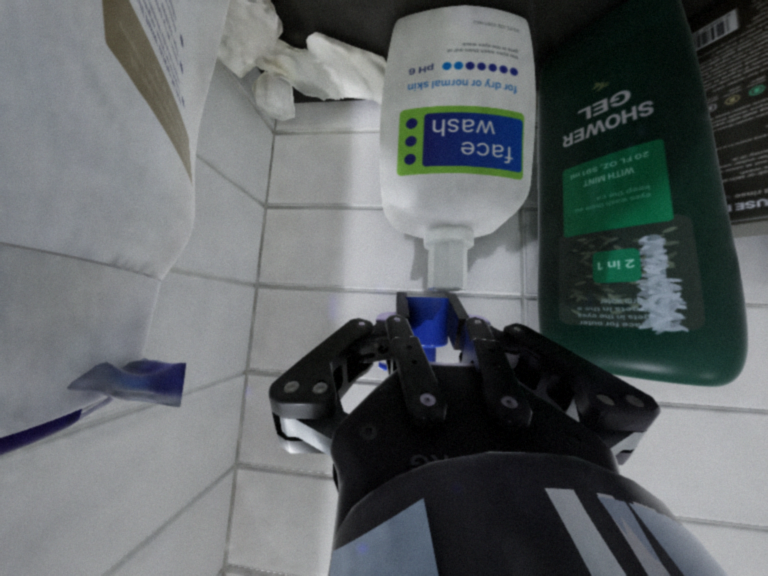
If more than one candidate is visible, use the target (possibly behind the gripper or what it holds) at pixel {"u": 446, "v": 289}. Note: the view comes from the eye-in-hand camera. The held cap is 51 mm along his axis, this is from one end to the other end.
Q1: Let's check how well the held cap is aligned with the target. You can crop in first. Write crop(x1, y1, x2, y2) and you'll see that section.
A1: crop(360, 260, 510, 410)
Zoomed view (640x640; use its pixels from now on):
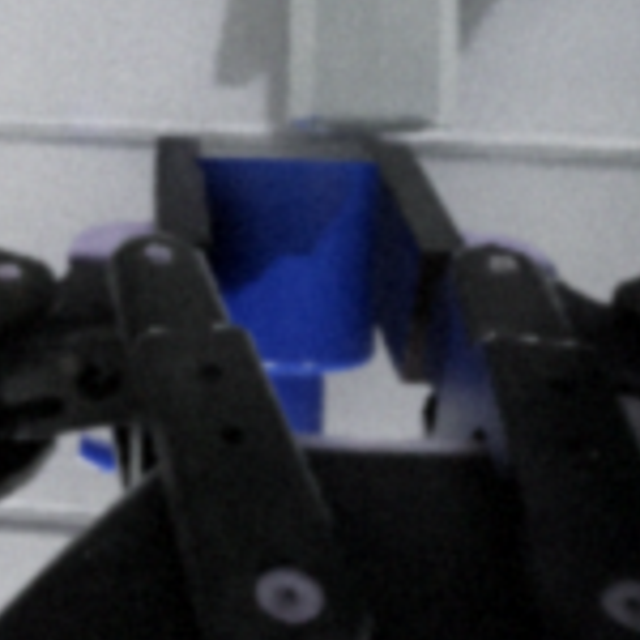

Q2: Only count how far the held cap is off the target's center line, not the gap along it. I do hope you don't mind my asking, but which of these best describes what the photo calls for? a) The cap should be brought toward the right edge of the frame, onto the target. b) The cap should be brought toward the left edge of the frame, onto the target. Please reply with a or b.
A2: a

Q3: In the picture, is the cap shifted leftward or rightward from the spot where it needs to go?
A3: It's shifted leftward.

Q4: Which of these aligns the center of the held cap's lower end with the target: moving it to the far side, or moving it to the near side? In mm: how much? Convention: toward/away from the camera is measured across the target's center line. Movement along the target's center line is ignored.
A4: Unclear from this view: probably between 22.0 mm to the near side and 1.0 mm to the near side. I'd look again from closer, or from another side.

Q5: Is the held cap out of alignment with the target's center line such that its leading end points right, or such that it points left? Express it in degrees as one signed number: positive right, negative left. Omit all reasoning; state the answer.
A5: 0

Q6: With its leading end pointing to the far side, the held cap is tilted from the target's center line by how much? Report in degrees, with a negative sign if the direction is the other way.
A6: -5
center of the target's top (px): [370, 125]
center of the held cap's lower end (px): [283, 159]
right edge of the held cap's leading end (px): [383, 162]
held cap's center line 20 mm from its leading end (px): [281, 285]
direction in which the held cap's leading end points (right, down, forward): [0.03, -1.00, 0.04]
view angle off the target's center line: 83 degrees
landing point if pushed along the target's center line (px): [284, 125]
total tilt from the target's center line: 5 degrees
